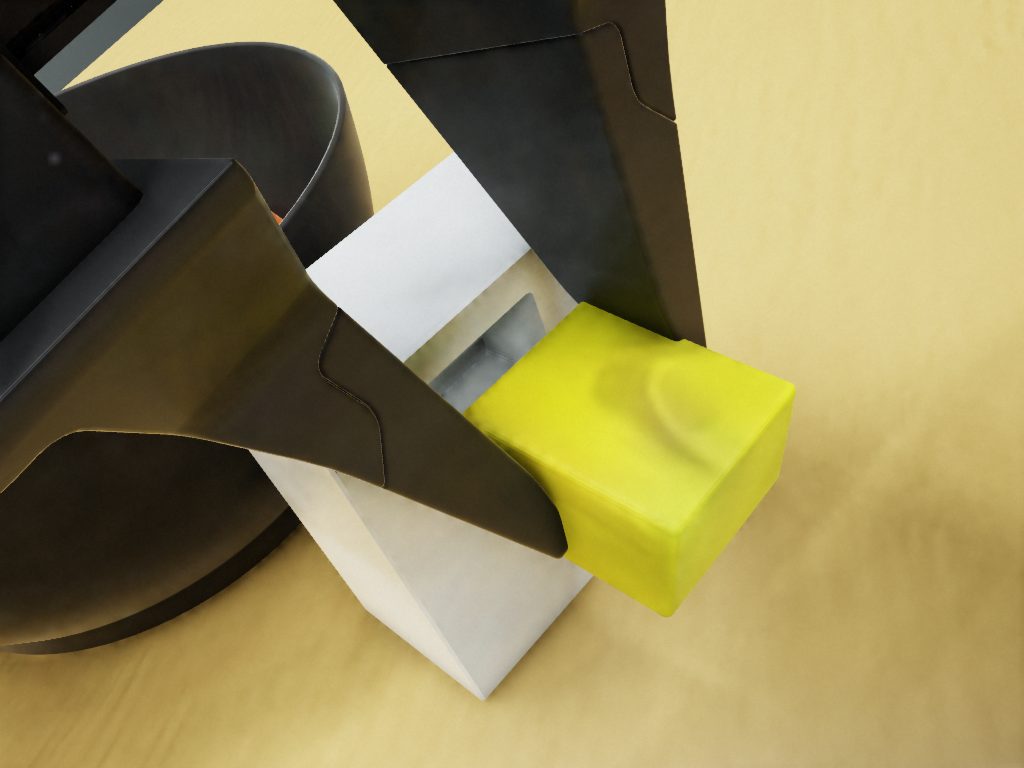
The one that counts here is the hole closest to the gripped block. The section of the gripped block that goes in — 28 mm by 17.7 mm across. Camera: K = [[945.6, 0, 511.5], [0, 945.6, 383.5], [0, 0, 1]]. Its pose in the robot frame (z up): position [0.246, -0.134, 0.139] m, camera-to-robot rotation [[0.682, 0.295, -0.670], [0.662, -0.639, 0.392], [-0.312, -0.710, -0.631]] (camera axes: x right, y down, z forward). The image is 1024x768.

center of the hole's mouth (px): (485, 397)
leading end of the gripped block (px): (528, 396)
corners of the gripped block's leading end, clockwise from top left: (450, 413), (585, 292), (591, 382), (469, 502)
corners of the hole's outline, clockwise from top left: (391, 417), (530, 289), (565, 380), (441, 504)
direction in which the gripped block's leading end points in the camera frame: [-0.77, -0.39, 0.51]
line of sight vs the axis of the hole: 47 degrees
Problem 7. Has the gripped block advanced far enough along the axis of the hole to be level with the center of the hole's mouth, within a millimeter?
no
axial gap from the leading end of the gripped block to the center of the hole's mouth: 0.010 m
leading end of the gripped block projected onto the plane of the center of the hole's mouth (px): (479, 375)
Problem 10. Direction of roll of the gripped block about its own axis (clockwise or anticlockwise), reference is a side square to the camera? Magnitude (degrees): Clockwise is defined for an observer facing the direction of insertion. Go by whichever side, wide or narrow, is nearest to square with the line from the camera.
36 degrees clockwise
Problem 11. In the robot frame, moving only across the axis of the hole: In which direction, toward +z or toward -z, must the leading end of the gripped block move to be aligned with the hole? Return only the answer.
-z
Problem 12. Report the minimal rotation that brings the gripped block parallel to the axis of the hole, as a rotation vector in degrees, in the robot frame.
[0, -11, -3]
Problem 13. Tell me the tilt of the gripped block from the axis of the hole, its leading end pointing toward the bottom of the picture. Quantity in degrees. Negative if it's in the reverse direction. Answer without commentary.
-3
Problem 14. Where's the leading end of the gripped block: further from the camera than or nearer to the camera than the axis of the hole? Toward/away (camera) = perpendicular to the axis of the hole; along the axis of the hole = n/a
nearer
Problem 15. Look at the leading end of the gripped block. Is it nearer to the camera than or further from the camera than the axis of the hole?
nearer
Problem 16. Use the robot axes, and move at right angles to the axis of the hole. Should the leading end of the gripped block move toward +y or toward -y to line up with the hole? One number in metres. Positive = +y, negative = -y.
-0.001
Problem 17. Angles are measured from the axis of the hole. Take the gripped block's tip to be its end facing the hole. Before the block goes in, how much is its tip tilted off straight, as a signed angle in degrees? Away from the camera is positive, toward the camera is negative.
-11°
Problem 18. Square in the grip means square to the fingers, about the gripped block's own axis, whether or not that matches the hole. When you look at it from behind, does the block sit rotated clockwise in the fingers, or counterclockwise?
clockwise
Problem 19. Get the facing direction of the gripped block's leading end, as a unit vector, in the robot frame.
[-0.98, -0.06, 0.19]
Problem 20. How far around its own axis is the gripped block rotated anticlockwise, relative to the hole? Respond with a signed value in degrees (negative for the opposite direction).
-6
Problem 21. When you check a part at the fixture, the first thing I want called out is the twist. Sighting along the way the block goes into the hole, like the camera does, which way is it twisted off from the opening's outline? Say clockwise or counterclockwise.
clockwise
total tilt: 12 degrees
